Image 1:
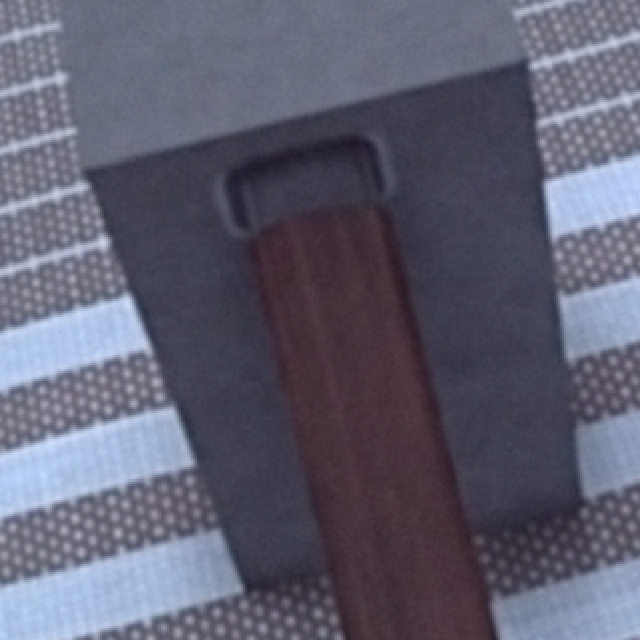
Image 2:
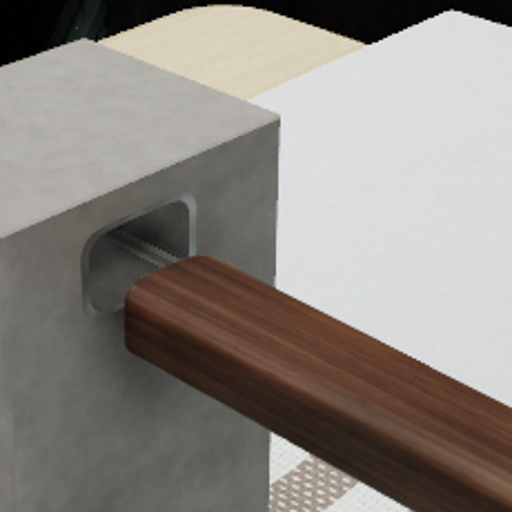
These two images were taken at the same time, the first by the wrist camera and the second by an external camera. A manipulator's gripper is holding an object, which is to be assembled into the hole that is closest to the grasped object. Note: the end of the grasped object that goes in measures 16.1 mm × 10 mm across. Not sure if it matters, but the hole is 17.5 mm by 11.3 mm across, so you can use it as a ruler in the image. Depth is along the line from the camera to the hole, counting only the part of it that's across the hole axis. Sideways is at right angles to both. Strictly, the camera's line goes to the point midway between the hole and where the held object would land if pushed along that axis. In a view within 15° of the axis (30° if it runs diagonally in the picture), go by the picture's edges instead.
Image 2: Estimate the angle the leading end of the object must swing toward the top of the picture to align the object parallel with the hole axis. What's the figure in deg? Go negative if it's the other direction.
0

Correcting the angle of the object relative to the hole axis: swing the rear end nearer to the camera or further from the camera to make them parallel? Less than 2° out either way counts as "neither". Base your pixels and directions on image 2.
neither

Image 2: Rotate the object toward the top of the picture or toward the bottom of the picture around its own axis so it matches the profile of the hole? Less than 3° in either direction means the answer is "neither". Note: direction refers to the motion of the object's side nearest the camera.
neither

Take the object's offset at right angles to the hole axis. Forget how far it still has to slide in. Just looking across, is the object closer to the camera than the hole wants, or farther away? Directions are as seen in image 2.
farther away
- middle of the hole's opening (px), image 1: [304, 185]
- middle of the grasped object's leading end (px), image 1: [319, 232]
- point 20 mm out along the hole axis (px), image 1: [338, 325]
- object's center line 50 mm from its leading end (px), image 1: [415, 619]
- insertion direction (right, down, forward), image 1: [-0.20, -0.74, 0.64]
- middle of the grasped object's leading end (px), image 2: [158, 296]
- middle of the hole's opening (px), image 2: [140, 254]
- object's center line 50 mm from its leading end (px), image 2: [486, 472]
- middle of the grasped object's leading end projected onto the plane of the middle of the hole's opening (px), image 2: [143, 288]
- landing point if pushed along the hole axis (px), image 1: [315, 213]
